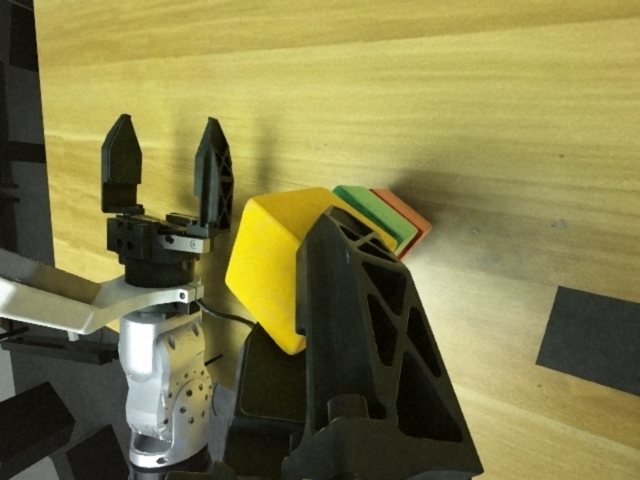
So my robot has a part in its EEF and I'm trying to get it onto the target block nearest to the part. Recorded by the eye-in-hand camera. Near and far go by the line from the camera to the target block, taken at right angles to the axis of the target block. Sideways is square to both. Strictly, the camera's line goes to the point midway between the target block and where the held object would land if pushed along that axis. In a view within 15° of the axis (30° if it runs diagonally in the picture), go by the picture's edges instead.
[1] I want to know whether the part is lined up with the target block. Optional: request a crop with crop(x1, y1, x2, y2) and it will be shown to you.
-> crop(230, 130, 460, 360)
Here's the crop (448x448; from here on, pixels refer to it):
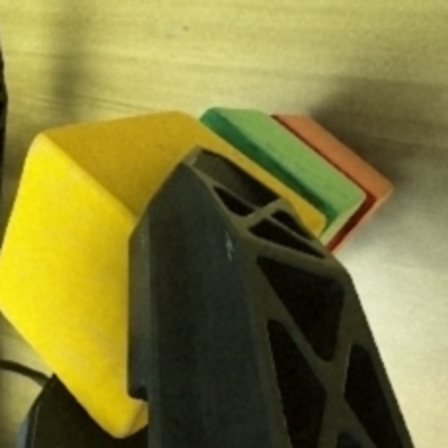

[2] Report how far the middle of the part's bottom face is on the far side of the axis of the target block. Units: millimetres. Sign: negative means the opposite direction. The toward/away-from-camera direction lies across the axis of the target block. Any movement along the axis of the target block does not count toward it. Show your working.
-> Leading end at [213, 233], target block at [220, 222]
Gap along the axis ≈ 13.8 mm
Pushed straight on, it lands at [236, 224]
Its miss has a component of 14.4 px closer to the camera
Scale that way ≈ 3.83 px/mm
Offset = 14.4 / 3.83 = 3.8 mm
So: -3.8

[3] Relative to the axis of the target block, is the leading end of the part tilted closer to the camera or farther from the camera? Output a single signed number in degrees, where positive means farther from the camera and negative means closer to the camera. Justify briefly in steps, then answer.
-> Leading end at [213, 233]
30 mm back along its center line: [116, 274]
If it were straight, that would be at [145, 261]
The difference has a component of 33.8 px farther from the camera
At about 4.7 px/mm, that's 33.8 / 4.7 = 7.2 mm
Its tail end leans asin(7.2 / 30) = 14° that way, so its leading end points closer to the camera
So: -14

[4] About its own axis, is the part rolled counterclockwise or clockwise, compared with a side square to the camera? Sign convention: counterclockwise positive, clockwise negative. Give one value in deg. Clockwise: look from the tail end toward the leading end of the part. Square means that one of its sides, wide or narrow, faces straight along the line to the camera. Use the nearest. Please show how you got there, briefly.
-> Across its leading end, its midline runs from [151, 180] to [284, 293]
Square to the camera, that would run from [178, 149] to [250, 319]
So it's rolled about 33° counterclockwise
So: +33

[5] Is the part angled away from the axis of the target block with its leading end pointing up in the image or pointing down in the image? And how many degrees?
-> 0°

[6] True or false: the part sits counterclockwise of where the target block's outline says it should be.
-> True.

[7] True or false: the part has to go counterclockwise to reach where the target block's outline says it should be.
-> False.

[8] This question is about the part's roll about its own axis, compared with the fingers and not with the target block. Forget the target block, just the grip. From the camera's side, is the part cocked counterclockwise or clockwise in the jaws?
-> counterclockwise

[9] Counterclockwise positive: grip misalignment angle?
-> +7°

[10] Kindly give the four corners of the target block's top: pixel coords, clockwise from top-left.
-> [206, 103], [340, 213], [234, 337], [121, 229]

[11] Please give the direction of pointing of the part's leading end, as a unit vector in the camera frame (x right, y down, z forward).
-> [0.63, -0.22, 0.74]

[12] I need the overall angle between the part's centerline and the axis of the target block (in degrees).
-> 14°
